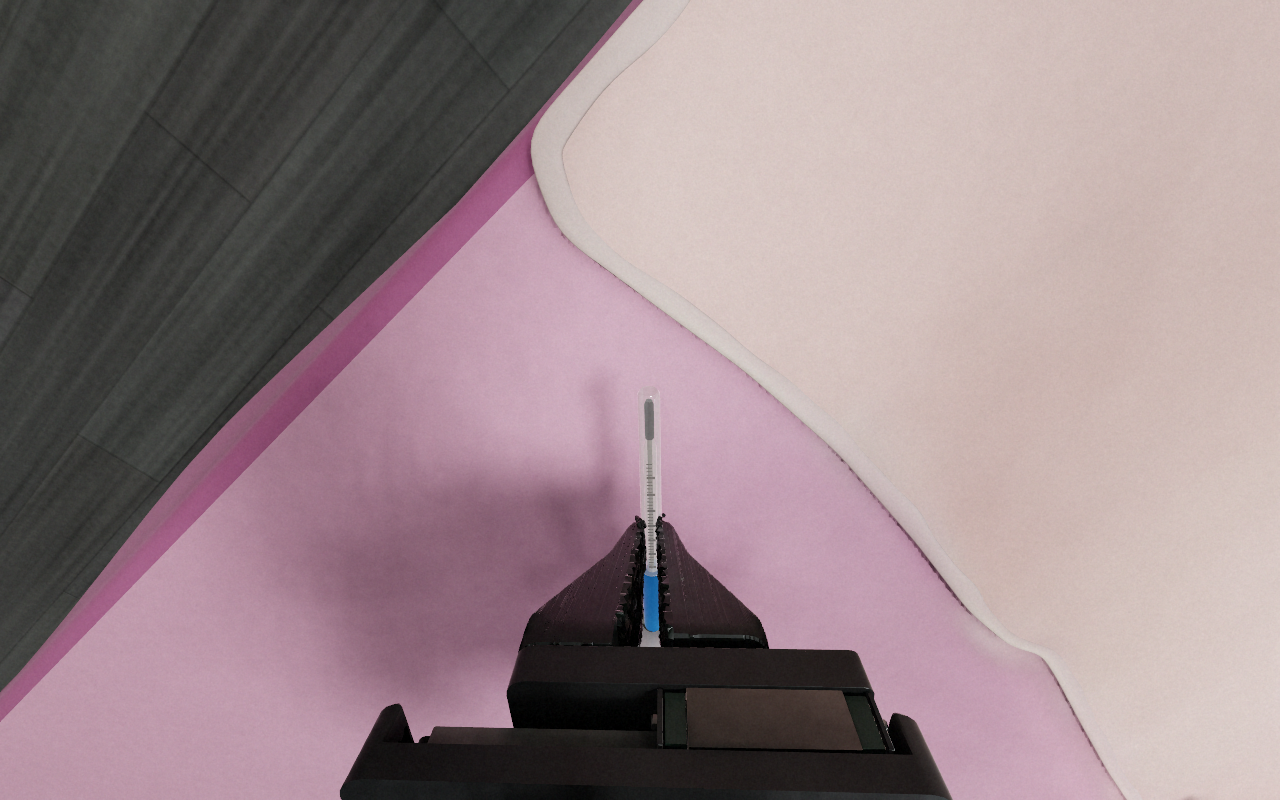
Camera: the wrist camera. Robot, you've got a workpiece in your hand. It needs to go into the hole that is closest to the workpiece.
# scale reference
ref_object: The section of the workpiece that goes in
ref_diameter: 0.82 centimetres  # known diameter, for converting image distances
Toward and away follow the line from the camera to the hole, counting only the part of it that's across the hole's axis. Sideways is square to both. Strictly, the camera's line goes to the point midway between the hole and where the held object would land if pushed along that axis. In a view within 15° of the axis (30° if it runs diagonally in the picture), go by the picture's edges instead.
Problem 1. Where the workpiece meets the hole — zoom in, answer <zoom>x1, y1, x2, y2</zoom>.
<zoom>600, 570, 700, 670</zoom>
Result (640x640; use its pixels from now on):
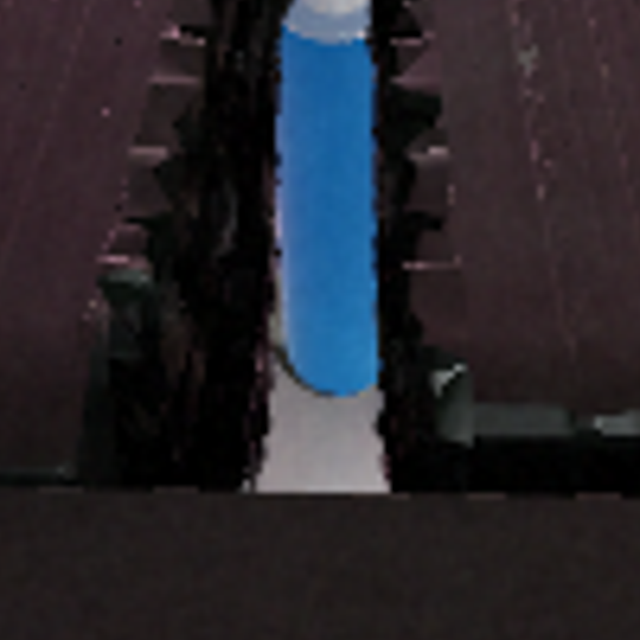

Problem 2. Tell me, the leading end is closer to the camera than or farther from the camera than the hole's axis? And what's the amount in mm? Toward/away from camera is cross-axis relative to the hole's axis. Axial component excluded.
Closer, 1.3 mm

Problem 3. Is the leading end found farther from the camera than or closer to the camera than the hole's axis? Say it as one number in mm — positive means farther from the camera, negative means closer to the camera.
-1.3

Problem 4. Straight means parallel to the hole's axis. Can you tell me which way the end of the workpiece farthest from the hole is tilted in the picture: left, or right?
Left

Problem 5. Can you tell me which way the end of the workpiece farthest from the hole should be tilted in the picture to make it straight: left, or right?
Right

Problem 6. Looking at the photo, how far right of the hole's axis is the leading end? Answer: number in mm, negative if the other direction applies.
1.0

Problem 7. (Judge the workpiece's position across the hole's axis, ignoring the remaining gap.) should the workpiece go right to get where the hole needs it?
no

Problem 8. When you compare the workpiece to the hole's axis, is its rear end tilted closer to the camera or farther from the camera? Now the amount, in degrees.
Farther, 3°

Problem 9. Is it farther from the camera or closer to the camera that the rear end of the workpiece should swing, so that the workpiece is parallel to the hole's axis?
Closer
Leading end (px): (341, 346)
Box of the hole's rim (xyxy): [268, 262, 399, 399]
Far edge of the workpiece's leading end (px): (365, 299)
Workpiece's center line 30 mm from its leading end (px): (336, 89)
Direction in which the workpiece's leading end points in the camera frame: [0.03, 0.82, 0.58]
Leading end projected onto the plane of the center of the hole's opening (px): (338, 353)
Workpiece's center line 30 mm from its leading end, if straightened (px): (430, 164)
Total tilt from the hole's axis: 15°
